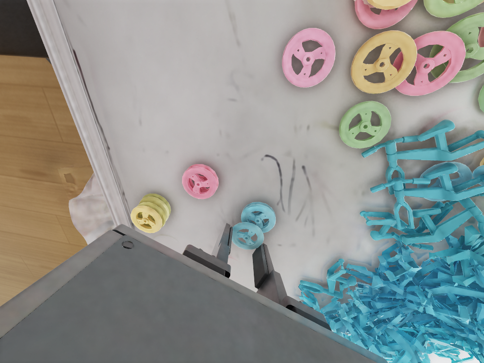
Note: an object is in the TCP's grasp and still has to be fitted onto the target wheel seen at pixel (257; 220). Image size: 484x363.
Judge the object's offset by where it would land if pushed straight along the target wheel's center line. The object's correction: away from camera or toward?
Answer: Toward the camera.

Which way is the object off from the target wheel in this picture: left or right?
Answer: left
